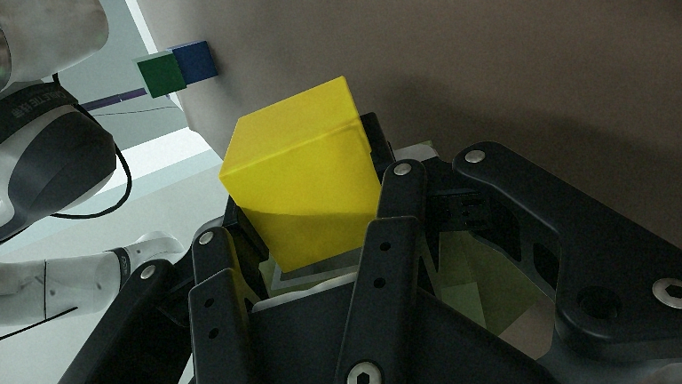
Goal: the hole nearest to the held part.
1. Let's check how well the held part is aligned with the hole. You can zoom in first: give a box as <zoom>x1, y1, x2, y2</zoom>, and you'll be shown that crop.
<zoom>220, 20, 510, 310</zoom>
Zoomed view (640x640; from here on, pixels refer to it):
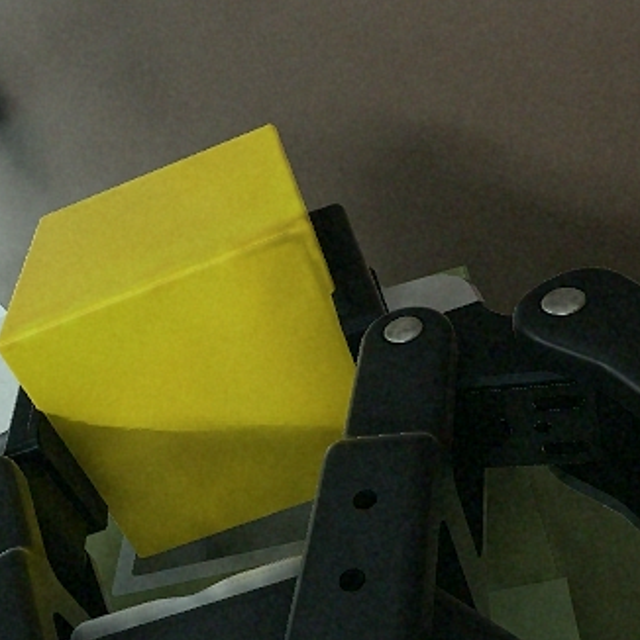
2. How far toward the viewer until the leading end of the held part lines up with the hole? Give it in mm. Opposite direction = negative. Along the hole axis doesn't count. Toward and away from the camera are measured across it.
-1
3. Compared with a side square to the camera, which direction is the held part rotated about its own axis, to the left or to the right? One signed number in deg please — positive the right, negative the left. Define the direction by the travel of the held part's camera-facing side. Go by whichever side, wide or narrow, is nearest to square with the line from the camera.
-11
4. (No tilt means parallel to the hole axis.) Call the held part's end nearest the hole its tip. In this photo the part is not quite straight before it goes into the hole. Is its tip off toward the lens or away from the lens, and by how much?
Toward the lens, 3°
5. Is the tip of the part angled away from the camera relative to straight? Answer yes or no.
no
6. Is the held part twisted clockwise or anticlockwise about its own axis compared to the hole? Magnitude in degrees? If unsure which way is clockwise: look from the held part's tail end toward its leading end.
9 degrees anticlockwise
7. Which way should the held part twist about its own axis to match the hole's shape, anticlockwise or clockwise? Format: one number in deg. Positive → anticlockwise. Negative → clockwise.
-9
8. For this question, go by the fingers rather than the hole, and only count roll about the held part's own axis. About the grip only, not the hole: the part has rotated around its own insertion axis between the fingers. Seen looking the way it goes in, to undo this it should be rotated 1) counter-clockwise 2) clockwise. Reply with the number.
2
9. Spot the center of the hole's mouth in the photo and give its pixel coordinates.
(263, 450)
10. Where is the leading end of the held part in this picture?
(256, 432)
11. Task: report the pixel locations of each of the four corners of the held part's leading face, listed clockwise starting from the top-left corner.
(147, 403), (349, 328), (402, 471), (139, 562)
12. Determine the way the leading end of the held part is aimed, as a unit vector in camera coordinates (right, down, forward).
[0.35, 0.76, 0.55]
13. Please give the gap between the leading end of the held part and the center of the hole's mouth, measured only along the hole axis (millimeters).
5
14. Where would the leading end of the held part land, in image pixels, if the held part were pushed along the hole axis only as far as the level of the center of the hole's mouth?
(265, 450)
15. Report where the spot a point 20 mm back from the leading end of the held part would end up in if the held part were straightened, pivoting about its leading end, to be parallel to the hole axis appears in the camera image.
(217, 356)
